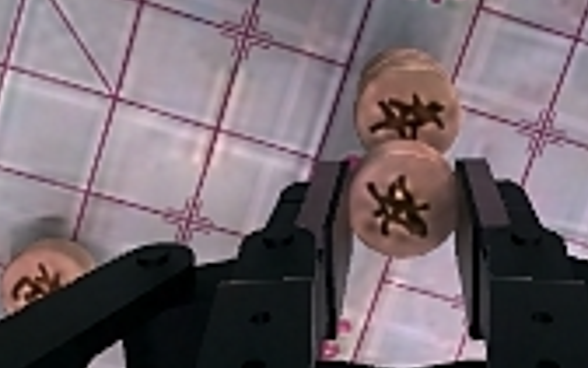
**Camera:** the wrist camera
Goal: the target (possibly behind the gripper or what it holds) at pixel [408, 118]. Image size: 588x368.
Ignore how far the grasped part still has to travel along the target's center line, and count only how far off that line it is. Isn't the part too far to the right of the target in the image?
No

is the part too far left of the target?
yes

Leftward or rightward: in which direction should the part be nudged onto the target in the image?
Rightward

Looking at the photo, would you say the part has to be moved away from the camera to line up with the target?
No

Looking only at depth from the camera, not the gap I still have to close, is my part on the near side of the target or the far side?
It's on the far side.

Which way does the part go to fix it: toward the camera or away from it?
Toward the camera, 15 mm.
